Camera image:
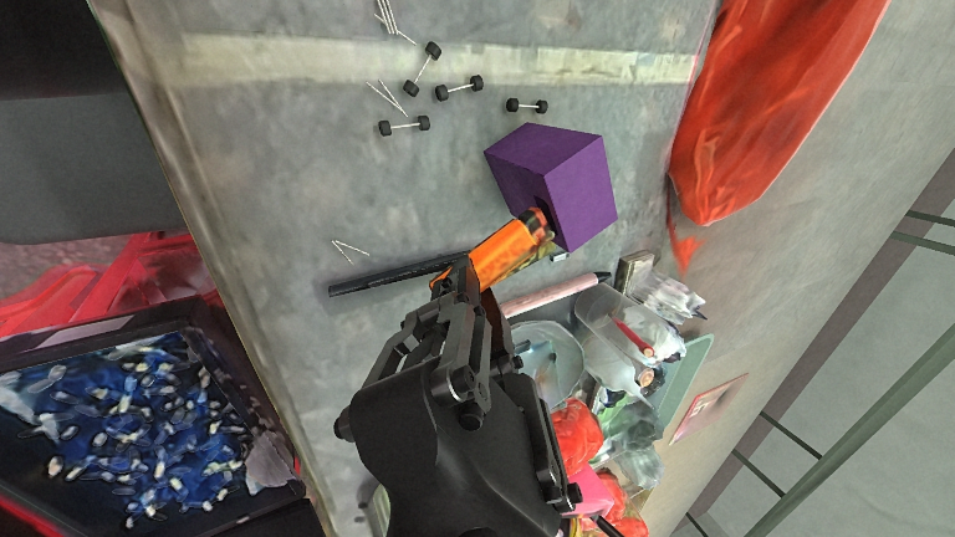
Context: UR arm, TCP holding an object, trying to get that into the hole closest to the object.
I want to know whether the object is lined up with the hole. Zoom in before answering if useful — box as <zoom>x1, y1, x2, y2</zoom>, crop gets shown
<zoom>460, 160, 590, 290</zoom>
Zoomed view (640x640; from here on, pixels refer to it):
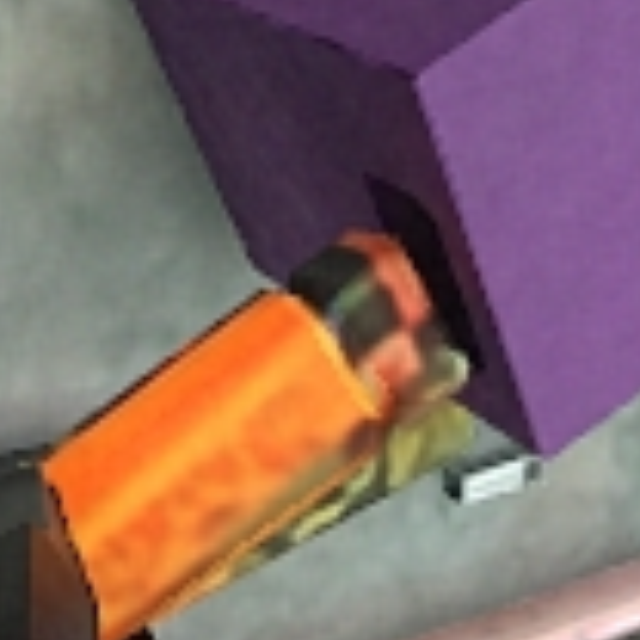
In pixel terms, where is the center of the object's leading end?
x=421, y=299
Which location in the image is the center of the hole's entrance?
x=427, y=277
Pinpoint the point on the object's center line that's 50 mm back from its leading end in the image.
x=104, y=535
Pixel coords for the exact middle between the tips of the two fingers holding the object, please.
x=66, y=539
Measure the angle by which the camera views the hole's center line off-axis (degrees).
70°
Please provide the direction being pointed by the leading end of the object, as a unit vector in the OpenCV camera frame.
[0.80, -0.60, 0.04]
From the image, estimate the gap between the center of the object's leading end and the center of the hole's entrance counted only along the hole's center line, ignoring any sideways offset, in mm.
3 mm
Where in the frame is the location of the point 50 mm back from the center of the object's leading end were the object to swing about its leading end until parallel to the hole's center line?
x=100, y=527
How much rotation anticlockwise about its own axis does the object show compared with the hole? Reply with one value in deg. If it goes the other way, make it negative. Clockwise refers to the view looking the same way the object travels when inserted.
18
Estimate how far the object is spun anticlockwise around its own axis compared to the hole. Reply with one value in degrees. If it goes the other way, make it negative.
18
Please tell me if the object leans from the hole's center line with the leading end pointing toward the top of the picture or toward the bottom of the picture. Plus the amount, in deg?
Up, 1°
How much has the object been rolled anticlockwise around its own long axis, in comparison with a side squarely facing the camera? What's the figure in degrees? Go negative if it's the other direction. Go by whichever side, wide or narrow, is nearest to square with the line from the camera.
-20
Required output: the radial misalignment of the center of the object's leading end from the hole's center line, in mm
2 mm
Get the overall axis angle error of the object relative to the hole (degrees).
3°
